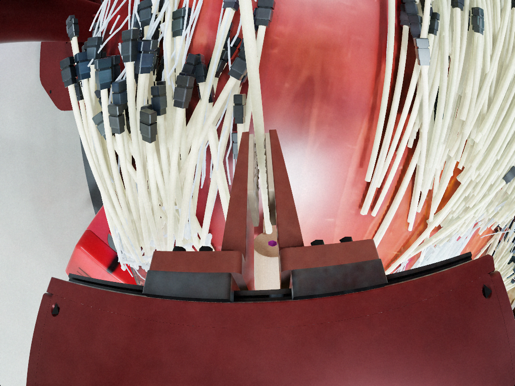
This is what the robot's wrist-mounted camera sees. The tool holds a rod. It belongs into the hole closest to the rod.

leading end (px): [268, 231]
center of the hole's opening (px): [272, 243]
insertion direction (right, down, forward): [0.02, 0.88, 0.48]
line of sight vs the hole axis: 48.4°
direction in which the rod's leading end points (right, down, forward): [0.09, 0.73, 0.68]
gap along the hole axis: 8.6 mm
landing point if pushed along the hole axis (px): [268, 240]
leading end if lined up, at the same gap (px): [272, 234]
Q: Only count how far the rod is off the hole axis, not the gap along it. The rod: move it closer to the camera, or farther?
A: Closer
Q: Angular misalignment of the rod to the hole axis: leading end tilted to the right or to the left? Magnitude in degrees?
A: right, 3.1°
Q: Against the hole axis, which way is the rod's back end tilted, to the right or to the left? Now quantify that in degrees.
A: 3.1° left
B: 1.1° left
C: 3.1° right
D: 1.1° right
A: A
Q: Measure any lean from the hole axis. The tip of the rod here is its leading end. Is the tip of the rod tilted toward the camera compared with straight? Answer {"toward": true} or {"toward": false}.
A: {"toward": false}
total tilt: 15.0°
